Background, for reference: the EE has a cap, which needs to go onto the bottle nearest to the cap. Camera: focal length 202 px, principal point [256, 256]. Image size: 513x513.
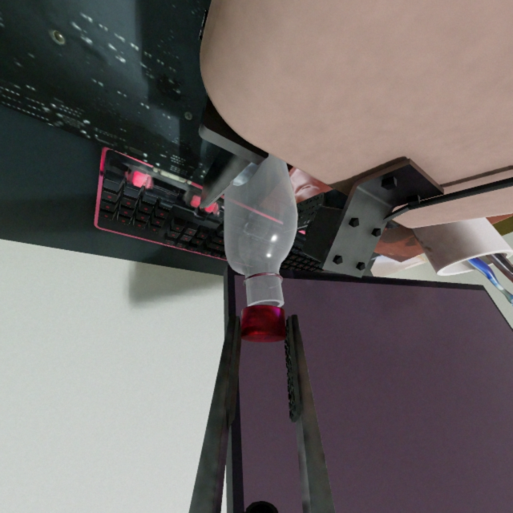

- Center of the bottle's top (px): [265, 305]
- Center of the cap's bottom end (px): [263, 311]
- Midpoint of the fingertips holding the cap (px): [263, 324]
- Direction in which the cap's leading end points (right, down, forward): [0.01, -0.85, 0.52]
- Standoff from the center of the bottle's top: 2.6 mm
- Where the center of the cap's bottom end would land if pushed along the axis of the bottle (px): [262, 307]
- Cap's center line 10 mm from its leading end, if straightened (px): [264, 326]
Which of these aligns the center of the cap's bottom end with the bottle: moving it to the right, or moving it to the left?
Right
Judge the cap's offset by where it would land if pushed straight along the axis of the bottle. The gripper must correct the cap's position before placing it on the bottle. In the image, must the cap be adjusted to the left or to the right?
To the right
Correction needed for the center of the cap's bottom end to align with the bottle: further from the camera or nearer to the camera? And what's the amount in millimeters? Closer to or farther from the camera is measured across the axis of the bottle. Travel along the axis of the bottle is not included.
Unclear from this view: probably between 9.0 mm nearer and 1.0 mm further. A closer look or another angle would help.
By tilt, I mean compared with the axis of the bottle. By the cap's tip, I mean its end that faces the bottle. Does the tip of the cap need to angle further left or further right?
Further left
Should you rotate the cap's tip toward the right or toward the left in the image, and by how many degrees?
Toward the left, 6°
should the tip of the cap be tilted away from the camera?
no
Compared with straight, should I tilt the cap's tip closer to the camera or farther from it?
Closer to the camera.
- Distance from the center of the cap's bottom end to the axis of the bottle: 5.7 mm
